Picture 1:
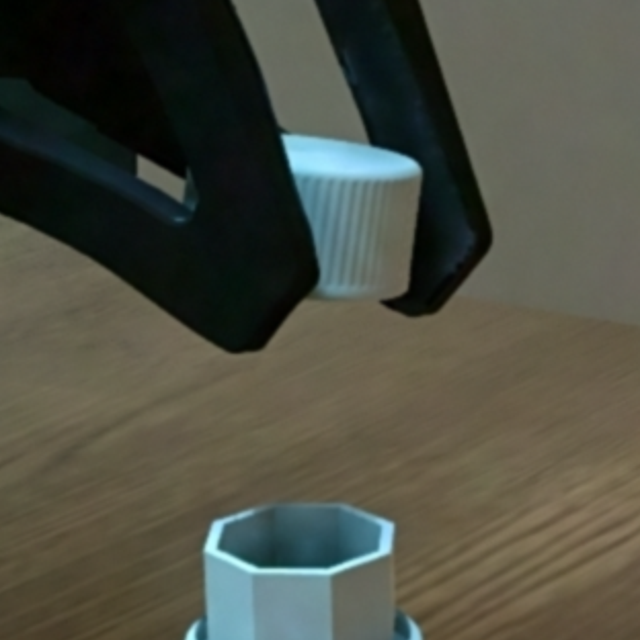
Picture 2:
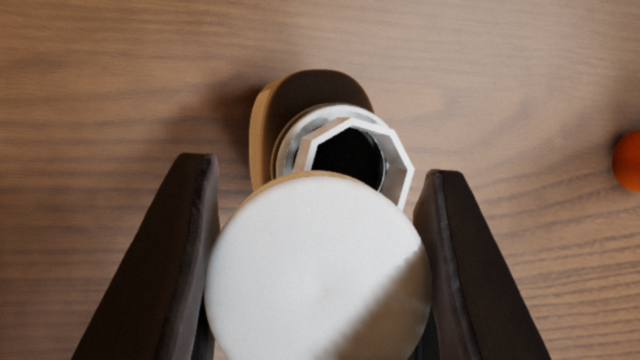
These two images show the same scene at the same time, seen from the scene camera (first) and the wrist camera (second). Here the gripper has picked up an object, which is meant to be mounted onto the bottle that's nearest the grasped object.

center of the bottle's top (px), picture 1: (299, 537)
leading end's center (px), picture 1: (290, 275)
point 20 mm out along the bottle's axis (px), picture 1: (295, 384)
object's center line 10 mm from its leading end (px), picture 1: (300, 197)
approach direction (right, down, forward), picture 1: [0.08, 0.93, 0.36]
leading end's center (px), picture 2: (315, 267)
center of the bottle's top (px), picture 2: (358, 177)
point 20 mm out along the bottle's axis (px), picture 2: (388, 190)
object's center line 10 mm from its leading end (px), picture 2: (317, 281)
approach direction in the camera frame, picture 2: [-0.20, -0.12, 0.97]
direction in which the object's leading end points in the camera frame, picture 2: [-0.04, -0.03, 1.00]
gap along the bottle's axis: 28.7 mm
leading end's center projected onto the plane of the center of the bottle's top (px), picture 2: (288, 229)
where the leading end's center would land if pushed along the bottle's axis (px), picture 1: (296, 485)
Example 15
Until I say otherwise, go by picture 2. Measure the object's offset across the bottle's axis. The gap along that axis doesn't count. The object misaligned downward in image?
Yes
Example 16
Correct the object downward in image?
No
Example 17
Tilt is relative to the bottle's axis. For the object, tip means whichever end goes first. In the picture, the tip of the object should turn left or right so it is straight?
left
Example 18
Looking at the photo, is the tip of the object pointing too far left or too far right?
It's pointing too far right.
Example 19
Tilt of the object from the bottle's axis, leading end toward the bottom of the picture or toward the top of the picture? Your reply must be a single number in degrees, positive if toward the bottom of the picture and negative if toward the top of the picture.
5
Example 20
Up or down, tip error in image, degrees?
Down 5°
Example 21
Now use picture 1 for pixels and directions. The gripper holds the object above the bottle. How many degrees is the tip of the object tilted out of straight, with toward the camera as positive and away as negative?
+5°
